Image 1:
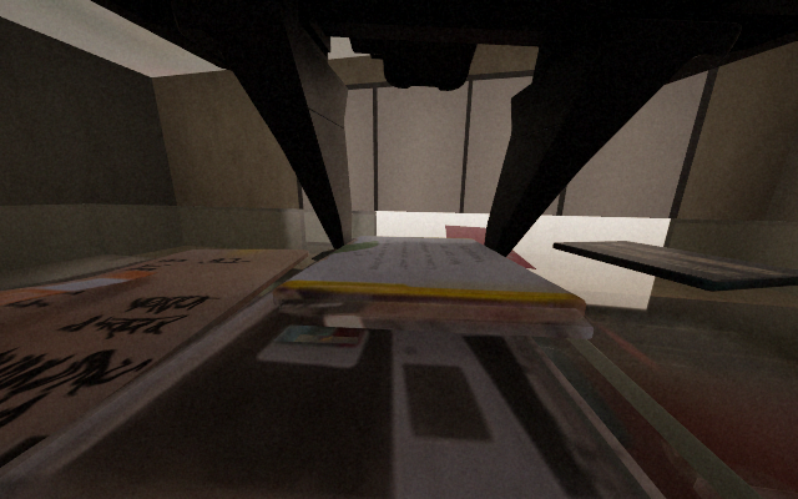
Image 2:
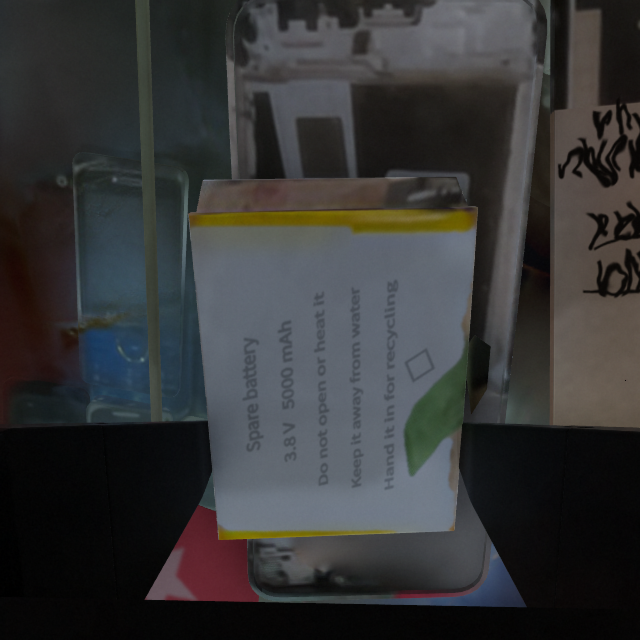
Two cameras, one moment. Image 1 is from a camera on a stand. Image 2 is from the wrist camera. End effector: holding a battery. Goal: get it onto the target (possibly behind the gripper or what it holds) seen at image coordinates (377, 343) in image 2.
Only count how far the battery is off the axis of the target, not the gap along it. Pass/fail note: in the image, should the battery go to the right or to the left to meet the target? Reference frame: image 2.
To the right
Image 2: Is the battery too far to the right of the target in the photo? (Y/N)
N
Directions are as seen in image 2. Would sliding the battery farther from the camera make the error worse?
Yes
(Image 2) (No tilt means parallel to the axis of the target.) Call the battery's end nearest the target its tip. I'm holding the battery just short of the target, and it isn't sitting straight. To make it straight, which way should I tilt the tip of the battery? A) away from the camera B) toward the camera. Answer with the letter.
A
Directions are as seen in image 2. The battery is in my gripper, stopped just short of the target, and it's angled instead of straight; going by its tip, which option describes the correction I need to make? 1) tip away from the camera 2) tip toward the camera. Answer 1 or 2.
1
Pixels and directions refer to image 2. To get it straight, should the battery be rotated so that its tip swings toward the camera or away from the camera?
Away from the camera
